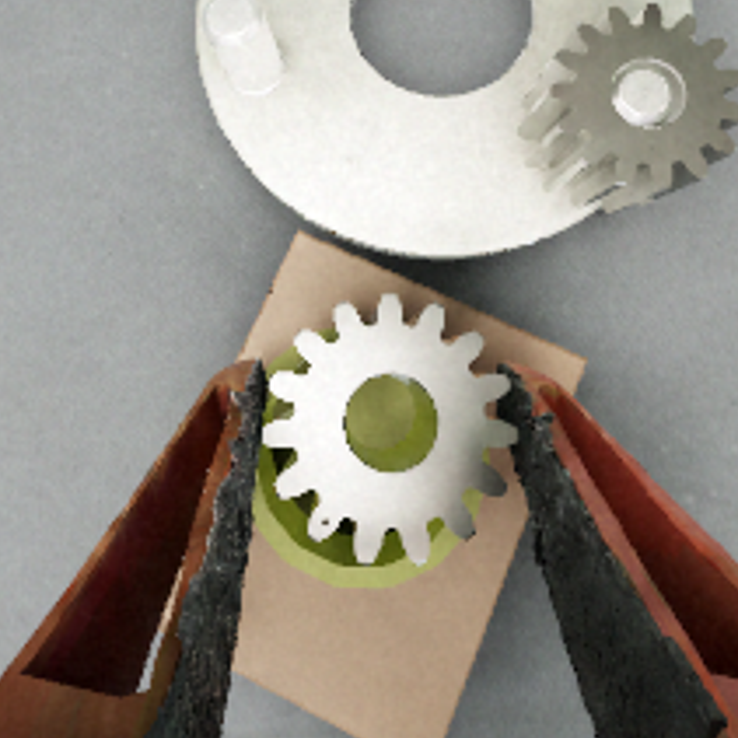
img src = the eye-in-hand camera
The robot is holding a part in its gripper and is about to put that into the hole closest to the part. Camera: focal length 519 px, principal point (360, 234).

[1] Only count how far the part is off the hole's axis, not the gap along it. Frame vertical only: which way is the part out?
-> Toward the top
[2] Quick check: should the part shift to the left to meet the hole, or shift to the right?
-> It should shift to the left.
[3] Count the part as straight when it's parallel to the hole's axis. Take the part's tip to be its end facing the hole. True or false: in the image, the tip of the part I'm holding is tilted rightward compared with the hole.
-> False
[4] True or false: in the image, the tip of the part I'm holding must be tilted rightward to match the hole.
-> True
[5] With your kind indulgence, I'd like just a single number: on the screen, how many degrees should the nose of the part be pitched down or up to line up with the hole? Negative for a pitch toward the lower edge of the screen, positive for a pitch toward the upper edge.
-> +5.6°
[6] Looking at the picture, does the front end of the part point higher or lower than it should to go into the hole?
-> lower
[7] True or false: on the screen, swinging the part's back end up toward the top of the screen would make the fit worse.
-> True
